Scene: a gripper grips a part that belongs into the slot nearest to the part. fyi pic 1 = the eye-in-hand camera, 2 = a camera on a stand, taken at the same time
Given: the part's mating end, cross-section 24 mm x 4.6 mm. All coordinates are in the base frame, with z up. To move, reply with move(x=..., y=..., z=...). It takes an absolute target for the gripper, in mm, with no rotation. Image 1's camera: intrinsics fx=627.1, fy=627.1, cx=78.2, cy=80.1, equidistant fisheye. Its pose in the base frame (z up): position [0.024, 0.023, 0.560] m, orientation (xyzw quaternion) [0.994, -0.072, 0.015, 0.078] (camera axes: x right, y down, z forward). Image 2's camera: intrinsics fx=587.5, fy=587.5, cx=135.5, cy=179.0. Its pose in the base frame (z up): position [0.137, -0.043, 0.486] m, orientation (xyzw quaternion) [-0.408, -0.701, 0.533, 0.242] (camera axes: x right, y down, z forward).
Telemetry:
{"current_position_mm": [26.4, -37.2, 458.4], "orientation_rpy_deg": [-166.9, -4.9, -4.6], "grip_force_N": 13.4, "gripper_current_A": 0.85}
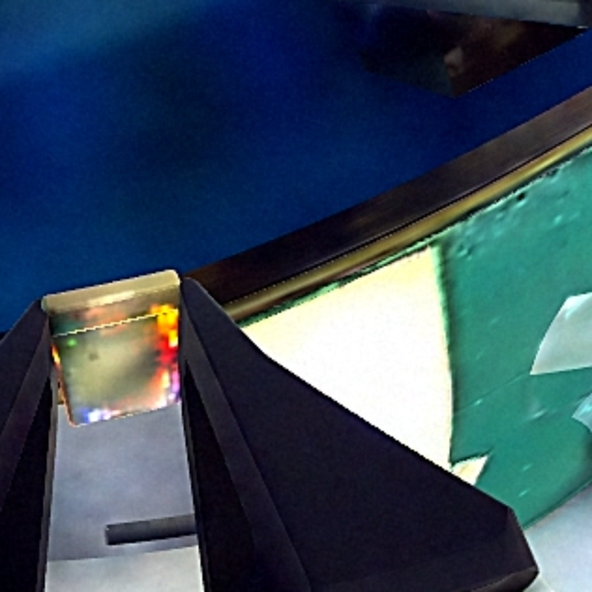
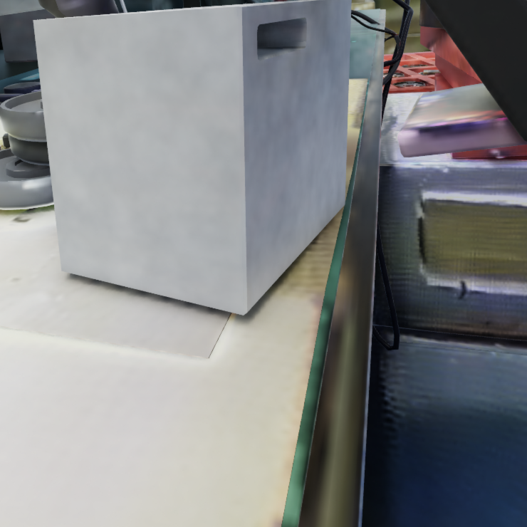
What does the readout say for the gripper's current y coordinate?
-37.2 mm
